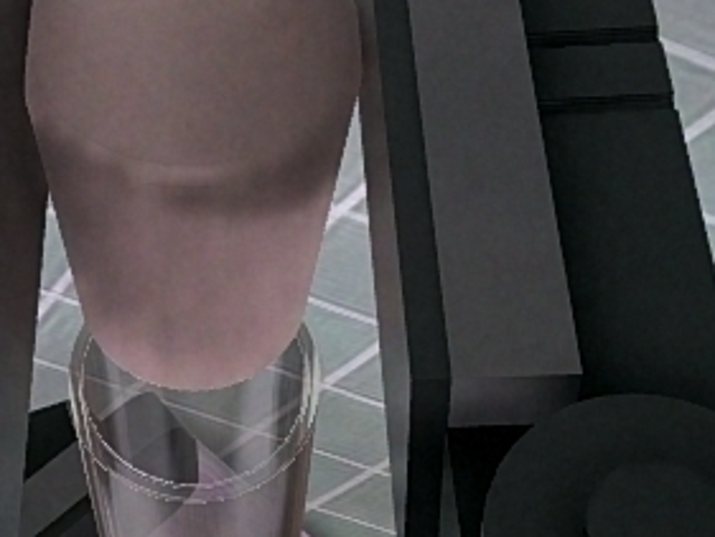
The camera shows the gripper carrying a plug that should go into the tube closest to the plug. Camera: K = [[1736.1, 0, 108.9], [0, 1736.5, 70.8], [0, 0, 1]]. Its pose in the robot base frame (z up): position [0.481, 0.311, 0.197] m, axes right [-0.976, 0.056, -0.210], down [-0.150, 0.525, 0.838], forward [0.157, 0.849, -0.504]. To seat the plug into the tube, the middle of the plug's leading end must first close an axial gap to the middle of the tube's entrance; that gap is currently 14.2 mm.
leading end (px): (193, 293)
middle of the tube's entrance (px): (193, 372)
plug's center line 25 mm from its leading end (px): (189, 63)
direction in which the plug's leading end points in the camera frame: [0.05, 0.63, 0.78]
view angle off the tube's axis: 22°
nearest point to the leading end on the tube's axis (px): (190, 295)
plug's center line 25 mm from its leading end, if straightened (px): (185, 110)
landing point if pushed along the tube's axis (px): (196, 370)
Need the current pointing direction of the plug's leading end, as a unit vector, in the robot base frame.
[-0.02, 0.99, 0.12]
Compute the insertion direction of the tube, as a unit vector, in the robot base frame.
[0.00, 1.00, -0.01]
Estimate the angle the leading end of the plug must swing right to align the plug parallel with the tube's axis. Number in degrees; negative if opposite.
1
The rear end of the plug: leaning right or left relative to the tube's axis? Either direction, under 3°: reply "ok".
ok
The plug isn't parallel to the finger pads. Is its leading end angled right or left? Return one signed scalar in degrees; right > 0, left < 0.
-4
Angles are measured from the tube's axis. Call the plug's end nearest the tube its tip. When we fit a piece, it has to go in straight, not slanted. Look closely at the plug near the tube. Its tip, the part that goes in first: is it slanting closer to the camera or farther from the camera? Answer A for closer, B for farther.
A
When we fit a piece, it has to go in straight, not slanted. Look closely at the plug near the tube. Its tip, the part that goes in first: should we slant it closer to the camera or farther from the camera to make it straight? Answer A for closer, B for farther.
B
